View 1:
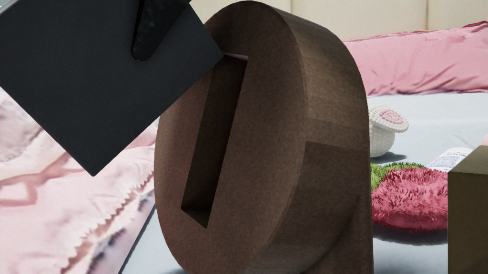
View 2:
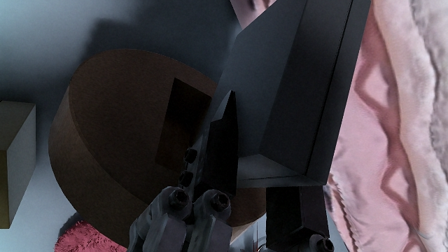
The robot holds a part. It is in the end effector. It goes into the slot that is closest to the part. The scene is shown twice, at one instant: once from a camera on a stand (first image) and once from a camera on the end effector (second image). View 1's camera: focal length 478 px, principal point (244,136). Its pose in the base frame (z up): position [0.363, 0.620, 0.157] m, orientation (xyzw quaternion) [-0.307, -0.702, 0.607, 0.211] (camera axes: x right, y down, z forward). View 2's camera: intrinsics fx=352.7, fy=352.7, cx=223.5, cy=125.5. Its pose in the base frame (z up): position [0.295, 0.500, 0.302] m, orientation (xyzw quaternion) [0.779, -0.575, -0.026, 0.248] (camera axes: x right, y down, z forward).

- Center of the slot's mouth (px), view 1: (212,137)
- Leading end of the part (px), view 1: (151,108)
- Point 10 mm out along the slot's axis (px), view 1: (193,134)
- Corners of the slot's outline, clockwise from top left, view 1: (217,51), (249,55), (206,229), (180,208)
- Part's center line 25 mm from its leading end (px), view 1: (116,67)
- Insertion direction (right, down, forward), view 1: [0.82, 0.15, 0.56]
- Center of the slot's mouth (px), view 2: (188,124)
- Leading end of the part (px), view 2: (235,108)
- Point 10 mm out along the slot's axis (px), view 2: (197,112)
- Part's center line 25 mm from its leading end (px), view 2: (259,96)
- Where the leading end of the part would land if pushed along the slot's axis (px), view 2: (208,141)
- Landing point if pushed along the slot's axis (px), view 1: (202,118)
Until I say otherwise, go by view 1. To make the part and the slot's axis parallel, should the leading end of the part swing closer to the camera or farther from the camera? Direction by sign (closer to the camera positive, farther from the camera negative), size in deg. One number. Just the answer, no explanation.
5
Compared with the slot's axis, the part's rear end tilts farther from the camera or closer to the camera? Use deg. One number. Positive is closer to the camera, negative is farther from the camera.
5
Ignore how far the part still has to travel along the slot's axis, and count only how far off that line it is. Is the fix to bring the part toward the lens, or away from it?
Toward the lens, 13.1 mm.
